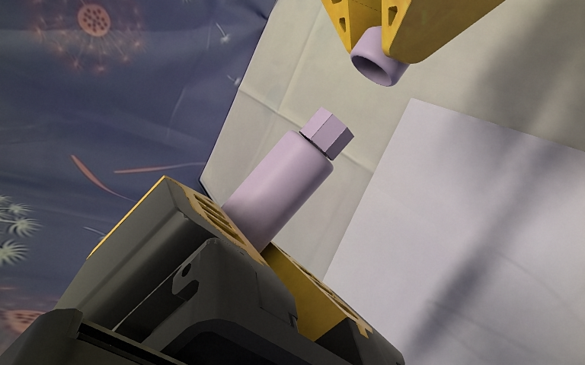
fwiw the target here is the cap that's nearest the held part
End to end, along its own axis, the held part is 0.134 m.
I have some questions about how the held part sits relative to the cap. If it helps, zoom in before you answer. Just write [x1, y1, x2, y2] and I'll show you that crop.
[130, 10, 460, 340]
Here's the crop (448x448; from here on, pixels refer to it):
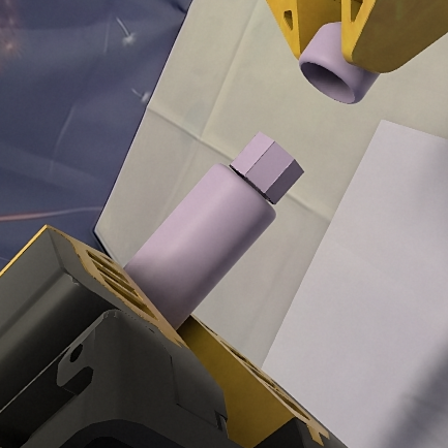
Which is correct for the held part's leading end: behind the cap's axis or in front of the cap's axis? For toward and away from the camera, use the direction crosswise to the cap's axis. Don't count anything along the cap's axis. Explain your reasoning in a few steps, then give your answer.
Leading end at (280, 152), cap at (327, 83)
Gap along the axis ≈ 26.2 mm
Pushed straight in, it lands at (338, 70)
Its miss has a component of 16.3 px toward the viewer
Scale that way ≈ 1.34 px/mm
Offset = 16.3 / 1.34 = 12.2 mm
=> In front
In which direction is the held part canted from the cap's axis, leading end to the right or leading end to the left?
Right
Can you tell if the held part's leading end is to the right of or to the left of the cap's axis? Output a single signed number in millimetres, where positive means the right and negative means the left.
0.4
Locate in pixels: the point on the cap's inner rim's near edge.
(334, 73)
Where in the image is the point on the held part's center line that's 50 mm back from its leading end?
(155, 294)
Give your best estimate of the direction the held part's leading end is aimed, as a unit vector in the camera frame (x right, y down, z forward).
[0.66, -0.75, -0.04]
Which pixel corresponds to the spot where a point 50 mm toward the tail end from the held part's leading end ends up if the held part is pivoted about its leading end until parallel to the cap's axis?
(170, 307)
